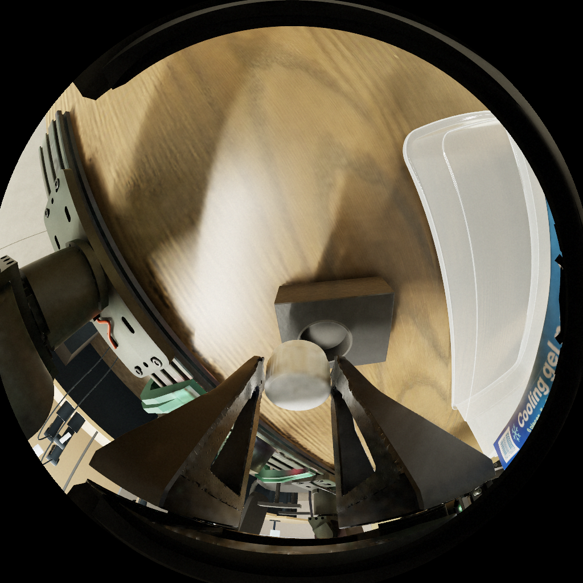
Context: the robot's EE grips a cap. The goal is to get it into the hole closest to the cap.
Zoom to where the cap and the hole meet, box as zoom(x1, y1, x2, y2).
zoom(230, 280, 390, 440)
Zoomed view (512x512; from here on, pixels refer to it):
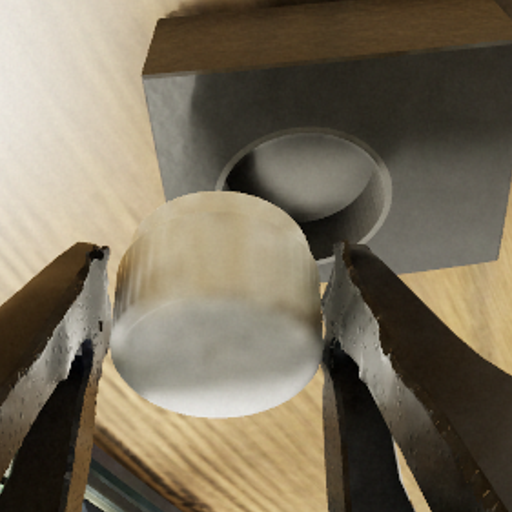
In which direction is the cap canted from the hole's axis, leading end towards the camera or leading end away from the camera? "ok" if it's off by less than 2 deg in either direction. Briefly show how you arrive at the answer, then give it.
If it were straight, the cap would be seen about 43° from end-on
It's seen about 42° from end-on
Its rear end leans 43 - 42 = 1° towards the camera, so its leading end points away from the camera
Final answer: ok
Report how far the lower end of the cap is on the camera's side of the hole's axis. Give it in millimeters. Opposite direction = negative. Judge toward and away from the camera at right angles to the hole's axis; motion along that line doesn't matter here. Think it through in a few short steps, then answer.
Leading end at (218, 261), hole at (303, 202)
Gap along the axis ≈ 21.6 mm
Pushed straight in, it lands at (222, 181)
Its miss has a component of 24.2 px towards the camera
Scale that way ≈ 4.21 px/mm
Offset = 24.2 / 4.21 = 5.7 mm
Final answer: 5.7
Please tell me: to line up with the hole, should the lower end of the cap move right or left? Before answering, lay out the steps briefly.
Leading end at (218, 261), hole at (303, 202)
Gap along the axis ≈ 21.6 mm
Pushed straight in, it lands at (222, 181)
Its miss has a component of 80.2 px left
Scale that way ≈ 5.34 px/mm
Offset = 80.2 / 5.34 = 15.0 mm
Final answer: right
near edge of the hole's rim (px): (303, 132)
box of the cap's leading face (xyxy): [128, 189, 309, 321]
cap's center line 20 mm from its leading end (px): (216, 357)
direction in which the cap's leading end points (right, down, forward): [0.04, -0.39, 0.92]
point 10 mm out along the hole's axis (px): (307, 236)
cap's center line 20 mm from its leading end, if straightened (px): (213, 358)
